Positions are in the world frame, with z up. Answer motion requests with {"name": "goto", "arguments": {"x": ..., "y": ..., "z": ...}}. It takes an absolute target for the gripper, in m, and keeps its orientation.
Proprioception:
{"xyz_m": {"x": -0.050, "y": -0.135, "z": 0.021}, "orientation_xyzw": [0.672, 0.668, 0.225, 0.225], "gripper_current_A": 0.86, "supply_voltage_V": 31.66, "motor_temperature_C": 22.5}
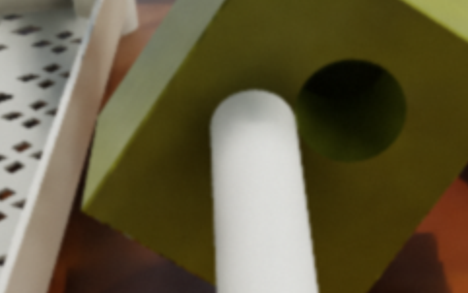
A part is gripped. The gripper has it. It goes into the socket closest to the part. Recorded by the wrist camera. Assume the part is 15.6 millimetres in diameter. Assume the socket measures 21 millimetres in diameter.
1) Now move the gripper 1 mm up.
{"name": "goto", "arguments": {"x": -0.050, "y": -0.135, "z": 0.022}}
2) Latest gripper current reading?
0.86 A
